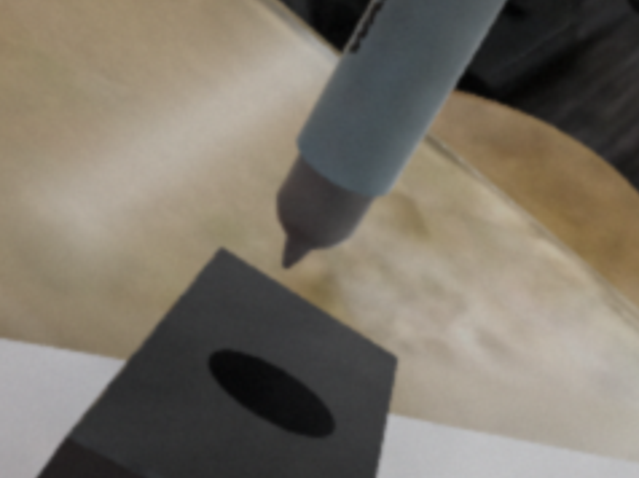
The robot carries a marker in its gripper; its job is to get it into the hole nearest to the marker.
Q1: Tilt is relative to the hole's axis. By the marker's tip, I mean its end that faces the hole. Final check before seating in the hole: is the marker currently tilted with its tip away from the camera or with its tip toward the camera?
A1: It is tilted with its tip 15° away from the camera.

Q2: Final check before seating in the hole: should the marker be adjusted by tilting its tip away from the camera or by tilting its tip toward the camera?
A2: It should be adjusted by tilting its tip 15° toward the camera.

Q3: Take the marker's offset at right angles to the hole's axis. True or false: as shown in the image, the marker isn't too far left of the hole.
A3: False

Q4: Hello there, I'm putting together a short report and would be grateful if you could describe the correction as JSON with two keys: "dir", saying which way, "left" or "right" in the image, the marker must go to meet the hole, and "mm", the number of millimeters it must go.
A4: {"dir": "right", "mm": 6.8}

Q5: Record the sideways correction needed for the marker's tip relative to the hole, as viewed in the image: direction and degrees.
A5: Left, 4°
